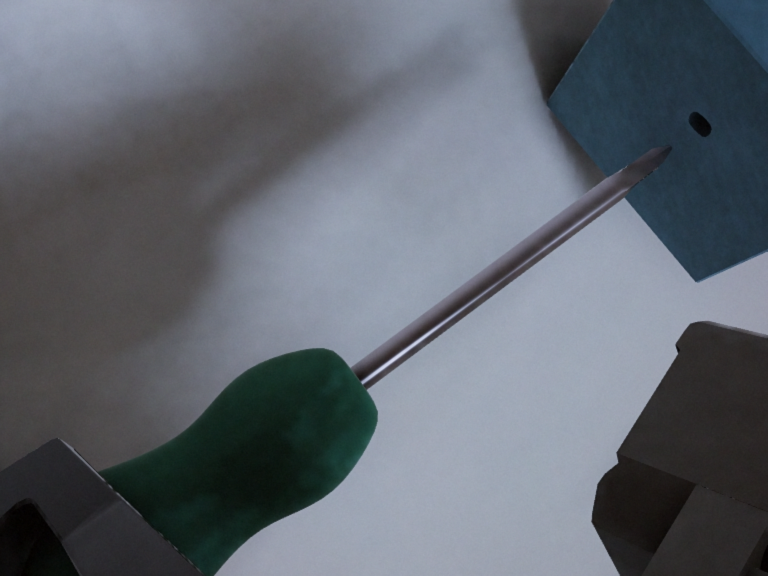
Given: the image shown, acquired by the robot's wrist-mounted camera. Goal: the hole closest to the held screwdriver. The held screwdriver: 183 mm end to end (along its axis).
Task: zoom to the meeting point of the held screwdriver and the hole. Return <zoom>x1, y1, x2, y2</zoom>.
<zoom>500, 30, 750, 280</zoom>
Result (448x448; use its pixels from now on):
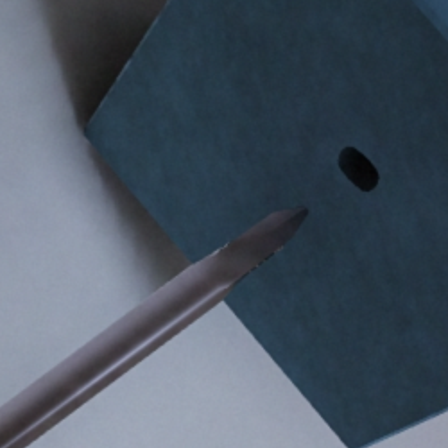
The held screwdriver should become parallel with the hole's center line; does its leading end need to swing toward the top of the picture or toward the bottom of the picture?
up
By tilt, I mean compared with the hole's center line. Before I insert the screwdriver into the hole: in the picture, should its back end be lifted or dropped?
Dropped
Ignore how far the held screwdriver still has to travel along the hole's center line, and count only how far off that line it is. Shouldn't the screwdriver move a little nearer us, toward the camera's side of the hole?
No
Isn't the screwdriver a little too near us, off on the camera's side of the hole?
Yes
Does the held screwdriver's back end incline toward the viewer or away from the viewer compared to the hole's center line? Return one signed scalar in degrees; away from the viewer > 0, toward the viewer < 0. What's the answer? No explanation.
+2
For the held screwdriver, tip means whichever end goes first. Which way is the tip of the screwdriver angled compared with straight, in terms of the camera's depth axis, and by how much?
Toward the camera, 2°
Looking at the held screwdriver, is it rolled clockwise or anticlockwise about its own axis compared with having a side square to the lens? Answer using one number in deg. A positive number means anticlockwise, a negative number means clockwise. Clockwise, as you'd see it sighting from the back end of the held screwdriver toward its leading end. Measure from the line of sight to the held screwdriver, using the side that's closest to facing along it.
+4
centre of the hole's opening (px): x=358, y=169
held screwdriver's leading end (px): x=305, y=209
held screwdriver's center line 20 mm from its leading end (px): x=161, y=316
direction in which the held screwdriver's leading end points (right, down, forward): [0.80, -0.58, 0.14]
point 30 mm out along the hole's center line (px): x=157, y=327
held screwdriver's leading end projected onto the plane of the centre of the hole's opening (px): x=374, y=155
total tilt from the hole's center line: 3 degrees
